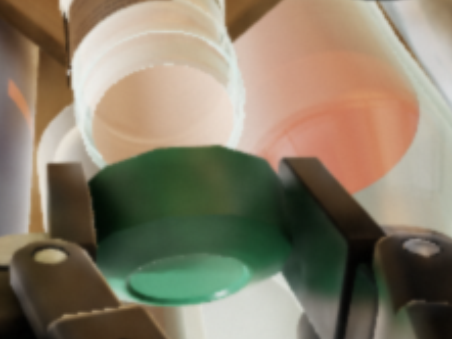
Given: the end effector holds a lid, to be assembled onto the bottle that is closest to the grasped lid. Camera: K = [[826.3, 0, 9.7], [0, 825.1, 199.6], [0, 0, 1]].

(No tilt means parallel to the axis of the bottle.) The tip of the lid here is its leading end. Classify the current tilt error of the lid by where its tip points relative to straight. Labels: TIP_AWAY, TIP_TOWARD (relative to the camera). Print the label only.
TIP_TOWARD
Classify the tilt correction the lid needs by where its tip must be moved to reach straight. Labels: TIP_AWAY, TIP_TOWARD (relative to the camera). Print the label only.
TIP_AWAY
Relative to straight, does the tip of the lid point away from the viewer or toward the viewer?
toward
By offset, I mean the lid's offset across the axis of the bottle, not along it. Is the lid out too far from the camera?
Yes
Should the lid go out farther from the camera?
No
